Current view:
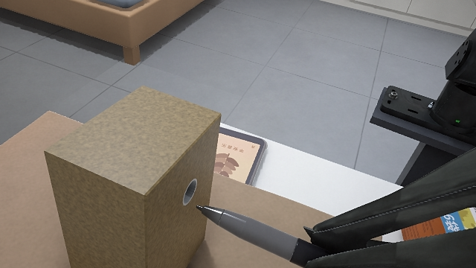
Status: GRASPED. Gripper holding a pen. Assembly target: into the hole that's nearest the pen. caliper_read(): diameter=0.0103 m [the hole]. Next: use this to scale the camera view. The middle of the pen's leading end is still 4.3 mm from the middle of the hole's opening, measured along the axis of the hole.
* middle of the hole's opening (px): (190, 191)
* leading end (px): (196, 206)
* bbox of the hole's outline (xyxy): [183, 180, 196, 203]
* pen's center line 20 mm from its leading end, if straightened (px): (239, 225)
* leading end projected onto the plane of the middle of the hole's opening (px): (186, 202)

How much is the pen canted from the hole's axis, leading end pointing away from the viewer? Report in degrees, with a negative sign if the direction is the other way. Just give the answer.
-2.9

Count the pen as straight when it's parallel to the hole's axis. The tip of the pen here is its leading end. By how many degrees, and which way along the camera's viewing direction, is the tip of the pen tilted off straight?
2.9° toward the camera

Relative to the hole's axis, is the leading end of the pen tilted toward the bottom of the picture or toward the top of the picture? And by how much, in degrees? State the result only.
0.5 degrees up

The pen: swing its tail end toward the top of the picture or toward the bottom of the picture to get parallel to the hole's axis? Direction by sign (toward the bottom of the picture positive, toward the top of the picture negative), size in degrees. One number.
-0.5
